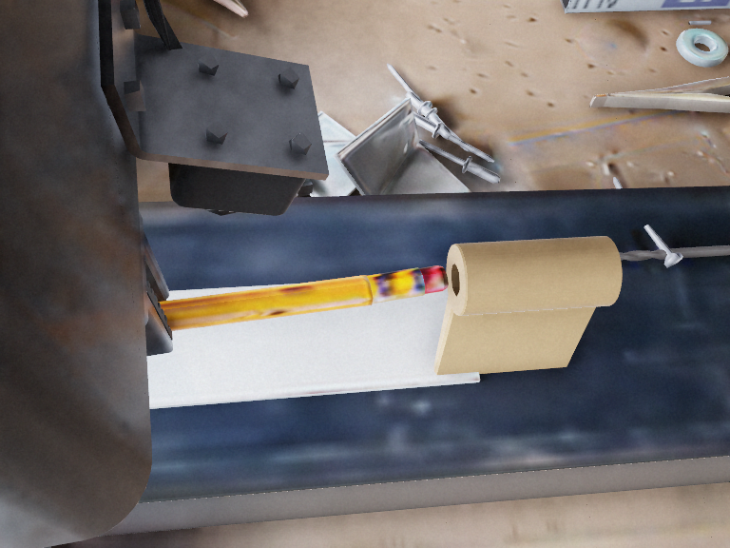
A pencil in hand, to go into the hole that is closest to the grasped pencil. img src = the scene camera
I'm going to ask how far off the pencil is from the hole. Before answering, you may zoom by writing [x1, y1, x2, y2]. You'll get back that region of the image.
[360, 220, 500, 360]
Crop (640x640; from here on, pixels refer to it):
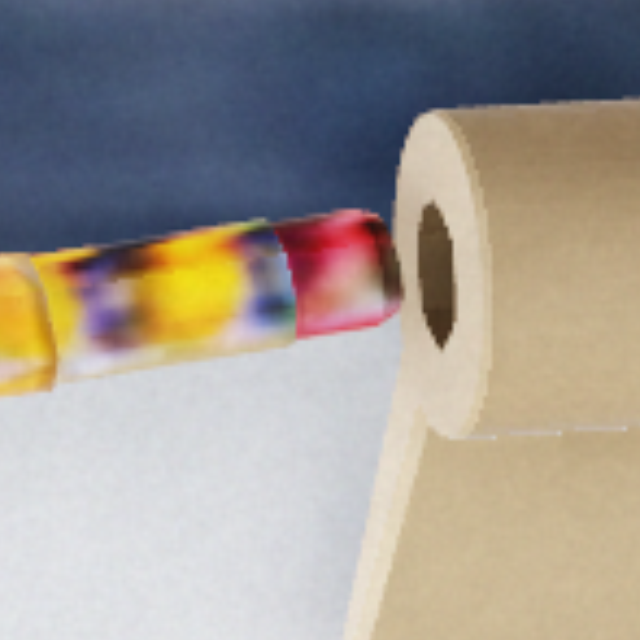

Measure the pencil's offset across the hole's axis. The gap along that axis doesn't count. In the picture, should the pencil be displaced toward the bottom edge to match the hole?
Yes

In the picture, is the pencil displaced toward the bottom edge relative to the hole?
No

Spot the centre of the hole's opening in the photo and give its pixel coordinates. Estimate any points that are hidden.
(436, 275)

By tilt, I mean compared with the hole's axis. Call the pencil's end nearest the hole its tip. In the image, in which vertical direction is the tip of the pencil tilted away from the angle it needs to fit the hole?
Up

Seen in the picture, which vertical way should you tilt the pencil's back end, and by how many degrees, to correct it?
Up, 5°

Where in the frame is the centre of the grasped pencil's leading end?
(390, 265)

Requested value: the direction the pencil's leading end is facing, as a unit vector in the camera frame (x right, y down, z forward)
[0.98, -0.14, 0.15]

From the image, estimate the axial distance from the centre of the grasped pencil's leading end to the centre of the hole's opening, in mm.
2.8 mm

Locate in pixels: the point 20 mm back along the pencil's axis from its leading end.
(81, 309)

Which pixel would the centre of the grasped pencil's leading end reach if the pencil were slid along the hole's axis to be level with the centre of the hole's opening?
(433, 263)

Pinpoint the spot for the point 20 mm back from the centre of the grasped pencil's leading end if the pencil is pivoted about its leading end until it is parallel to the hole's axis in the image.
(78, 284)

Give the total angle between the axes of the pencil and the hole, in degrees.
5°
